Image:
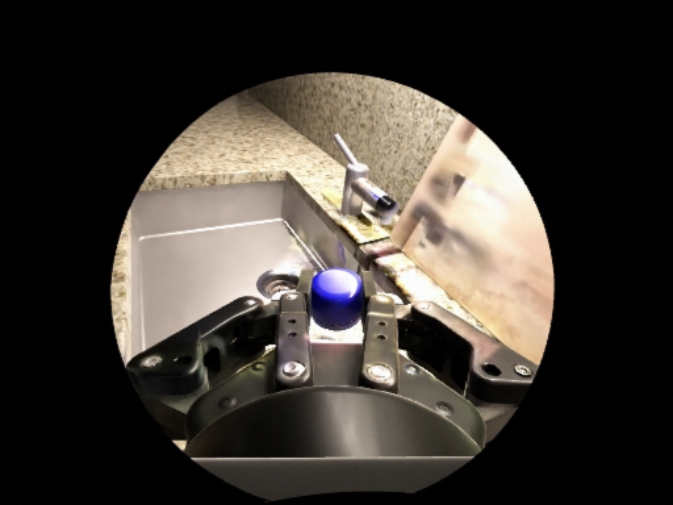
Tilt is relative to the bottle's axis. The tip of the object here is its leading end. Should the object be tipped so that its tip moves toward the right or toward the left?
Its tip should move toward the left.
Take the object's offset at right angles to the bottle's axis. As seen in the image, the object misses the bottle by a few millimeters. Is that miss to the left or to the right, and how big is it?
To the right, 2.5 mm
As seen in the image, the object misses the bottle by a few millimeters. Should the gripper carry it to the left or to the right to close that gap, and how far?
To the left, 2.5 mm
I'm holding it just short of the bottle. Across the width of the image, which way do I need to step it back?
To the left.
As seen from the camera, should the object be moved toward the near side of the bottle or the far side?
far
